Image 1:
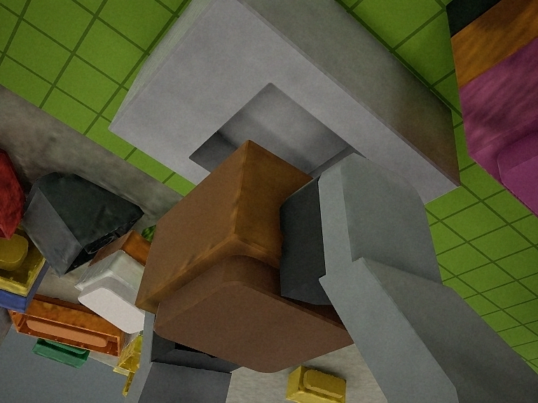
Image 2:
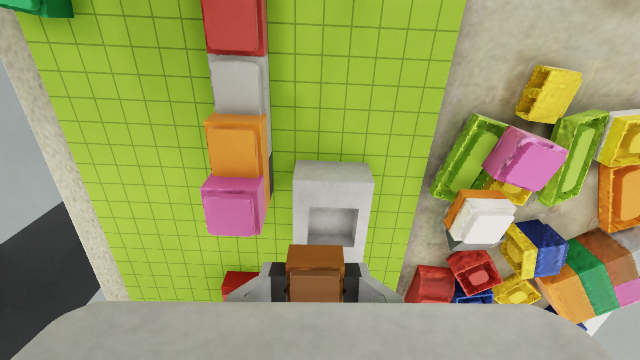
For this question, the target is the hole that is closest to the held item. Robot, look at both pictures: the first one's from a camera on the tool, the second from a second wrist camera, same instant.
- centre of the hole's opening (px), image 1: (278, 161)
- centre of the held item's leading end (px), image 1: (266, 220)
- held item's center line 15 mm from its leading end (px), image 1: (259, 288)
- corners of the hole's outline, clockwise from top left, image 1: (187, 157), (270, 81), (375, 165), (285, 221)
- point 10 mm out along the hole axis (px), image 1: (272, 190)
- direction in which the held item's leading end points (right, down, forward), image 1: [0.09, -0.78, 0.62]
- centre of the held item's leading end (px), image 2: (315, 265)
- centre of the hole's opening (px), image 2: (331, 227)
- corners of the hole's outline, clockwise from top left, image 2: (308, 206), (359, 208), (353, 247), (306, 245)
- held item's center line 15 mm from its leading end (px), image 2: (314, 283)
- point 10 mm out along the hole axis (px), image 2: (332, 237)
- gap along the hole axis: 29 mm
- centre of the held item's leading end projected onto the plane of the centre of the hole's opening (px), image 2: (316, 234)
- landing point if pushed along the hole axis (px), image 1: (285, 124)

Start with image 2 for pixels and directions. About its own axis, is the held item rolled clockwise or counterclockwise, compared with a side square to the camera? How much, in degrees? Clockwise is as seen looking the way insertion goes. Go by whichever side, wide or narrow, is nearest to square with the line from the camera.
1° counterclockwise

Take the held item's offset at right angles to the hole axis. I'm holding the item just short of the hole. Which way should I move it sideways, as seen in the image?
Right.

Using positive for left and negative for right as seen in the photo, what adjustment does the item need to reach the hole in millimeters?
-11 mm

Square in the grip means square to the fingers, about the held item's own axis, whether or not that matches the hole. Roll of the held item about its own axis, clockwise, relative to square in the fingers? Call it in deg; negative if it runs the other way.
0

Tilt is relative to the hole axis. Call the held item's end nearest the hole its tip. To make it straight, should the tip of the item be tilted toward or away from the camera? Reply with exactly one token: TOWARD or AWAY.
TOWARD

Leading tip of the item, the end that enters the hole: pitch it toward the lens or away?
Toward the lens

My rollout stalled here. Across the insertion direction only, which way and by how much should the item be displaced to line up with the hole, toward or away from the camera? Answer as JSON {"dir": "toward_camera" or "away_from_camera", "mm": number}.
{"dir": "toward_camera", "mm": 6}

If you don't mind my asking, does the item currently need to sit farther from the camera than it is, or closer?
closer
